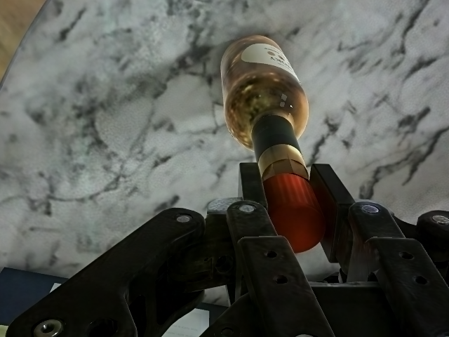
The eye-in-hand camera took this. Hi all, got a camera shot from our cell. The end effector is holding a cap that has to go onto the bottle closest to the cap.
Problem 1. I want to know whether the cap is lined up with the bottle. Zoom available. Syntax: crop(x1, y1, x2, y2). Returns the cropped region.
crop(210, 120, 330, 240)
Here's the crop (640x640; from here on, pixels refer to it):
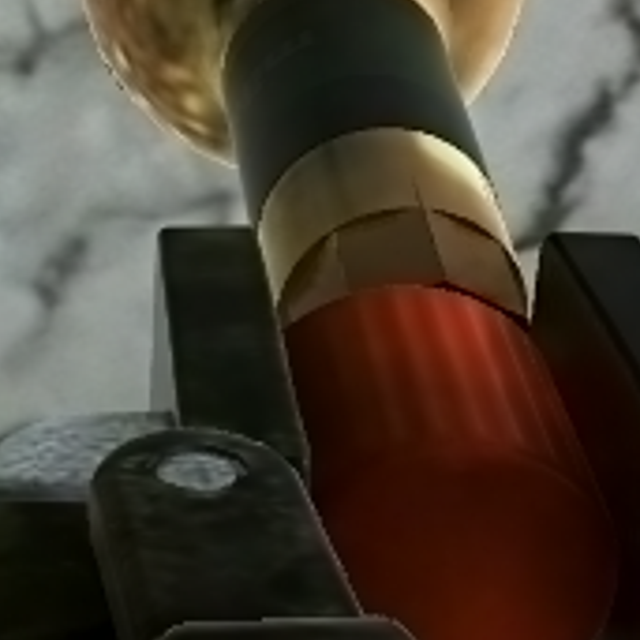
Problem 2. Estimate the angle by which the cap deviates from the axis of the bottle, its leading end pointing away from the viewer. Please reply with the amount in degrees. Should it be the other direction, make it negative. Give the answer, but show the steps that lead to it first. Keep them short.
Leading end at (395, 416)
20 mm back along its center line: (445, 598)
If it were straight, that would be at (439, 588)
The difference has a component of 11.0 px away from the viewer
At about 12.3 px/mm, that's 11.0 / 12.3 = 0.9 mm
Its back end leans asin(0.9 / 20) = 3° that way, so its leading end points toward the viewer
Answer: -3
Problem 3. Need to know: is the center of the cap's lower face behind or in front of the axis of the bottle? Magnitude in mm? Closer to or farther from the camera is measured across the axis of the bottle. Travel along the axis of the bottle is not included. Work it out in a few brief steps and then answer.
Leading end at (395, 416), bottle at (424, 388)
Gap along the axis ≈ 9.5 mm
Pushed straight on, it lands at (378, 347)
Its miss has a component of 50.8 px toward the viewer
Scale that way ≈ 11.07 px/mm
Offset = 50.8 / 11.07 = 4.6 mm
Answer: 4.6 mm in front
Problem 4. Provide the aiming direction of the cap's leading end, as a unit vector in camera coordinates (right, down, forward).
[-0.04, -0.53, 0.85]
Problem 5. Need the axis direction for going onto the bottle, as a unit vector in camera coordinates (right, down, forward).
[-0.02, -0.49, 0.87]
